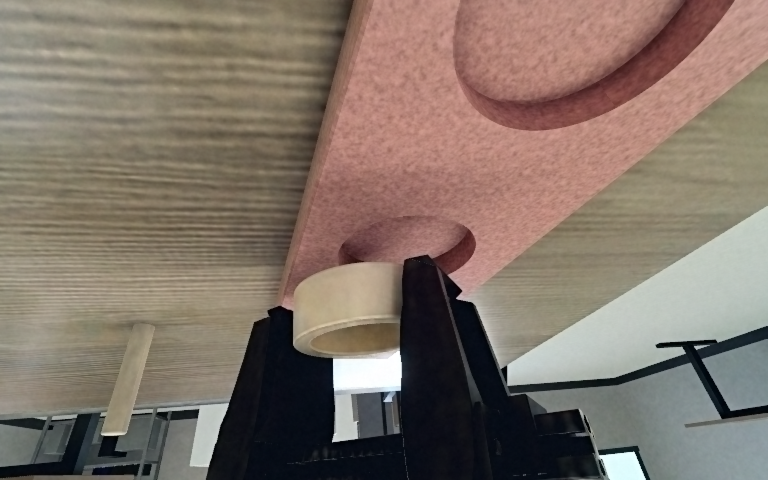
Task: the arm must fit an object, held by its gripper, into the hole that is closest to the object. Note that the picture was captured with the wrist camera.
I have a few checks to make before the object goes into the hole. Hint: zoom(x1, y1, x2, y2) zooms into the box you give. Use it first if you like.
zoom(140, 50, 520, 430)
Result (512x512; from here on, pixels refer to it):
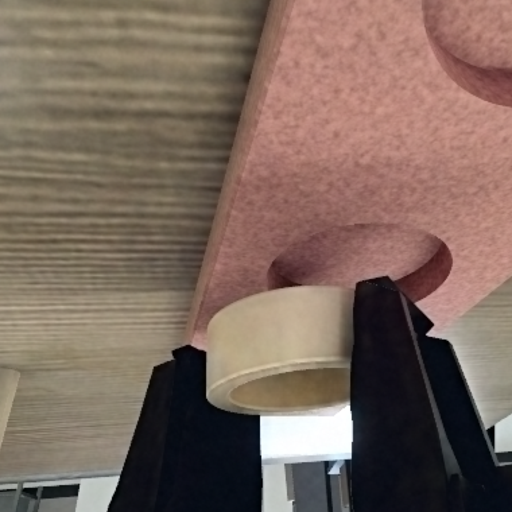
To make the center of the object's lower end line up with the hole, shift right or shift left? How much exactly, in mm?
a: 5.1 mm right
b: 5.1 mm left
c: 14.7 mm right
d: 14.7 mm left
c
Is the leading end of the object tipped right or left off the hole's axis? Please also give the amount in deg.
1.3° left
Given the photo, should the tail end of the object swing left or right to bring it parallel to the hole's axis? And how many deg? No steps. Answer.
1.3° left
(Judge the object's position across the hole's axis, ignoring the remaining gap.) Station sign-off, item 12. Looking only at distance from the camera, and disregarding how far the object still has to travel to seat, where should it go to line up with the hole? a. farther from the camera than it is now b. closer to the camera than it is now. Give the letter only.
a
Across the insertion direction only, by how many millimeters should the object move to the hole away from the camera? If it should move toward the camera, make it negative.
+2.3 mm
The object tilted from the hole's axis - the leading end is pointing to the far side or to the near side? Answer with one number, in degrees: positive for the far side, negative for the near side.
-3.0
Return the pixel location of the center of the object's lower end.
(300, 324)
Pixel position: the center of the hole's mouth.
(359, 278)
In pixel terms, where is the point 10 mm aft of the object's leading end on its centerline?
(304, 368)
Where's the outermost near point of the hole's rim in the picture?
(359, 223)
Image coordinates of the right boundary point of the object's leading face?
(390, 313)
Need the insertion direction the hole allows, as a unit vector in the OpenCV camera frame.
[-0.09, -0.84, 0.54]
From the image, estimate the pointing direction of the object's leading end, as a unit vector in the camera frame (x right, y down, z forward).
[-0.11, -0.86, 0.50]
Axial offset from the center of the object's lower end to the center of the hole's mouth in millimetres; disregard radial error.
11.7 mm
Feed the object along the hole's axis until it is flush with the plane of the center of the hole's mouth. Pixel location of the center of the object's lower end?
(298, 280)
